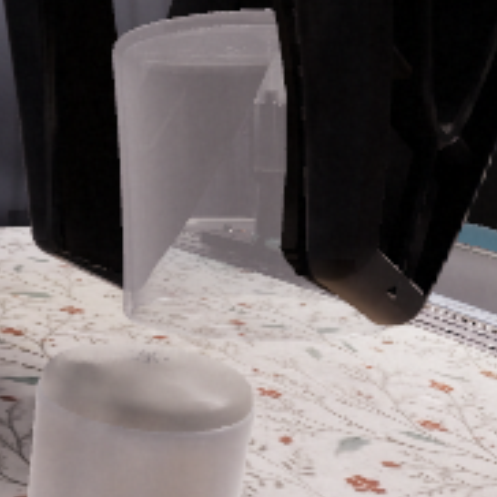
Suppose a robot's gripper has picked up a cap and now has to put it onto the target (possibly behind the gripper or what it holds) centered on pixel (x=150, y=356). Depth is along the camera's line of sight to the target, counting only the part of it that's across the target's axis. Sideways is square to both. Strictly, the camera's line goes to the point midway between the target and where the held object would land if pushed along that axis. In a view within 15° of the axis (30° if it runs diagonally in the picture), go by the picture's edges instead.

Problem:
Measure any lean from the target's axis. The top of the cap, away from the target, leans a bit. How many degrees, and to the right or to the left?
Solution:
5.6° to the left
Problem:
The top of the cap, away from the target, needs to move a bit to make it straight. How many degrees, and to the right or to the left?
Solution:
5.6° to the right
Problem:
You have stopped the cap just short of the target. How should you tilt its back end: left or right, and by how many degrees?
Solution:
Right, 5.6°
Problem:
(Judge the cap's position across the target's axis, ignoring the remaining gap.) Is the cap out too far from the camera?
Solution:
No
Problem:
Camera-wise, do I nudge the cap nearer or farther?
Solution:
farther
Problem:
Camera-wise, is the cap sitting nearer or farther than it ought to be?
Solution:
nearer
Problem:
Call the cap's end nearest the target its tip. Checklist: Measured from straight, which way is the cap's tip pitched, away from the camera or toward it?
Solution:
The tip is pitched 3.5° toward the camera.
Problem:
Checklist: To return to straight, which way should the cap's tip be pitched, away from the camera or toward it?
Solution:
The tip should be pitched 3.5° away from the camera.
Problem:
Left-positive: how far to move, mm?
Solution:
10 mm
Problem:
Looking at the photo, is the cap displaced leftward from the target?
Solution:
No
